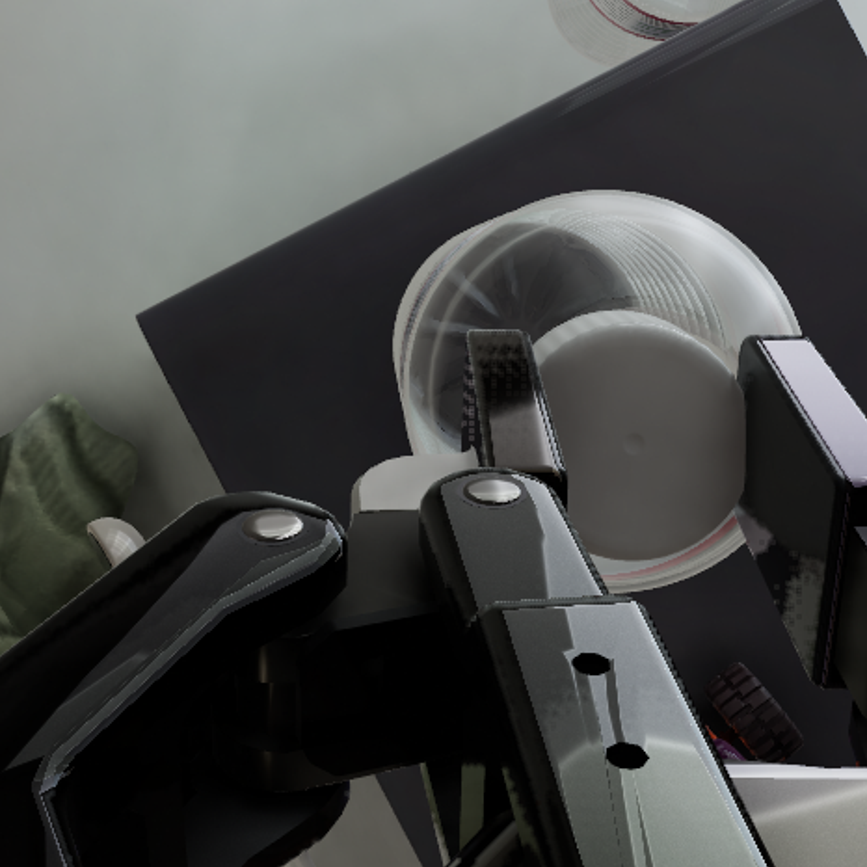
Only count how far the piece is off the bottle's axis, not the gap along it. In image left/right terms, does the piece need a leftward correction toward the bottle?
No

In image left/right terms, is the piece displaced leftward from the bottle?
Yes

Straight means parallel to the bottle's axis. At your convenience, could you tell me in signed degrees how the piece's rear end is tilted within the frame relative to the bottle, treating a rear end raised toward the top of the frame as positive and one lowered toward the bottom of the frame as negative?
-2.5°

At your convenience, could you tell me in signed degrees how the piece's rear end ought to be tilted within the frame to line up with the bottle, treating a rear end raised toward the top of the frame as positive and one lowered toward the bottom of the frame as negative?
+2.5°

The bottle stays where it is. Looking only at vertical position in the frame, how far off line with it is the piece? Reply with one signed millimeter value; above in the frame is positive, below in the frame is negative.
+1.3 mm
